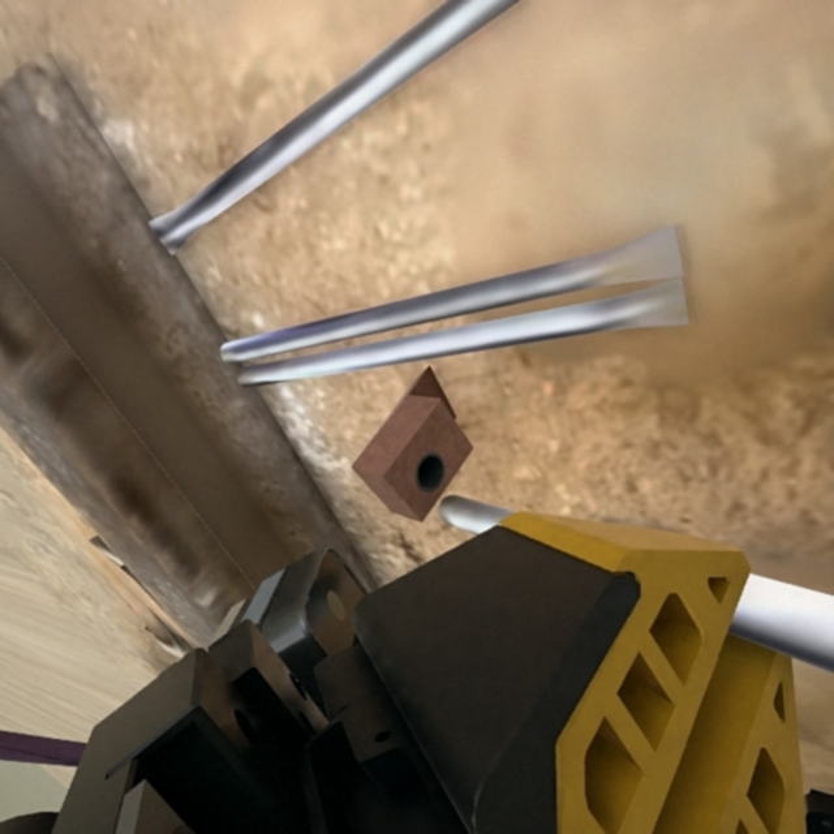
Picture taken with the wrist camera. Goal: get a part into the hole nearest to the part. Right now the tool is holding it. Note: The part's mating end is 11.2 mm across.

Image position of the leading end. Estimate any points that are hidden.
(451, 509)
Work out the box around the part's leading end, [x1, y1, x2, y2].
[438, 494, 465, 524]
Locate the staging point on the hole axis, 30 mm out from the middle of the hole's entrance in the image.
(487, 486)
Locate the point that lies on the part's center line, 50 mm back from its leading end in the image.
(521, 532)
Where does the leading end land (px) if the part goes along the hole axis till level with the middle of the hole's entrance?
(427, 502)
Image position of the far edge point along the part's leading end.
(464, 513)
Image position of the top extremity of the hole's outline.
(435, 455)
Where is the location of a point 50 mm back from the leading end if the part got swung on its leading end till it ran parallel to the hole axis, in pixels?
(563, 544)
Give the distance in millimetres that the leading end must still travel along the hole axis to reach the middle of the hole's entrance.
13.7 mm
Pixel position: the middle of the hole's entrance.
(430, 472)
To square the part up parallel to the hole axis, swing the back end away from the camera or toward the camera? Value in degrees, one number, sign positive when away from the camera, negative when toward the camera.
21
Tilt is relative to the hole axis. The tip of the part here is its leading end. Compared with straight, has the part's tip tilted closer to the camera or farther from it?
Farther from the camera.
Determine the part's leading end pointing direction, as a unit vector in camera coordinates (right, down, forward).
[-0.36, 0.01, 0.93]
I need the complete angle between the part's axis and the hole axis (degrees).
21°
